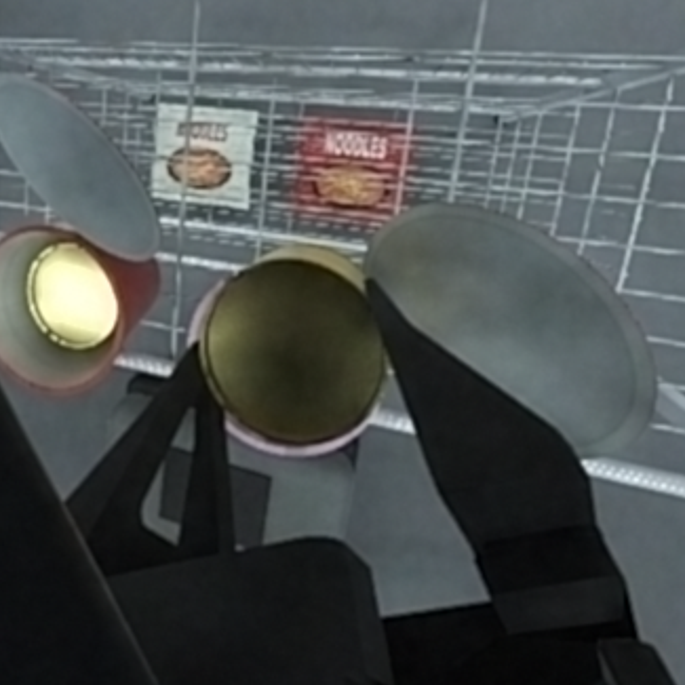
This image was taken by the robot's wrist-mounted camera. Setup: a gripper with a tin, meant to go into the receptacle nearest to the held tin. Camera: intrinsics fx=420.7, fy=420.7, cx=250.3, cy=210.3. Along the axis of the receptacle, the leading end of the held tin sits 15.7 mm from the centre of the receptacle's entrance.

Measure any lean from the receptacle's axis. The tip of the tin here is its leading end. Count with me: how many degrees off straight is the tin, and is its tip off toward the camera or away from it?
4 degrees, away from the camera.
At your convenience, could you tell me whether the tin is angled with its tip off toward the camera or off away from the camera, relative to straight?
Away
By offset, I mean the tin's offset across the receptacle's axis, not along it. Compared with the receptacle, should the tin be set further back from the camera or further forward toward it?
Further back
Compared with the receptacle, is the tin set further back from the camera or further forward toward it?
Further forward
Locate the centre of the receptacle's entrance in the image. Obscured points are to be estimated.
(281, 360)
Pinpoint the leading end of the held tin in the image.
(304, 317)
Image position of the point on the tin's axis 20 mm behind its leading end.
(298, 332)
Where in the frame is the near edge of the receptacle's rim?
(311, 277)
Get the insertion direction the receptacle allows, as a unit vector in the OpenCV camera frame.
[0.24, -0.12, 0.96]
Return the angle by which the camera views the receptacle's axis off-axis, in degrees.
28°
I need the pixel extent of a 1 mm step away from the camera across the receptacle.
2.0
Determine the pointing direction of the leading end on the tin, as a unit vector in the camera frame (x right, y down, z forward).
[0.25, -0.05, 0.97]
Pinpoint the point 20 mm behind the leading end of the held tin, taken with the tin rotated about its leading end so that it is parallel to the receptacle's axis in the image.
(298, 336)
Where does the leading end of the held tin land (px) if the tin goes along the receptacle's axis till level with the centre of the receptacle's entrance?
(309, 304)
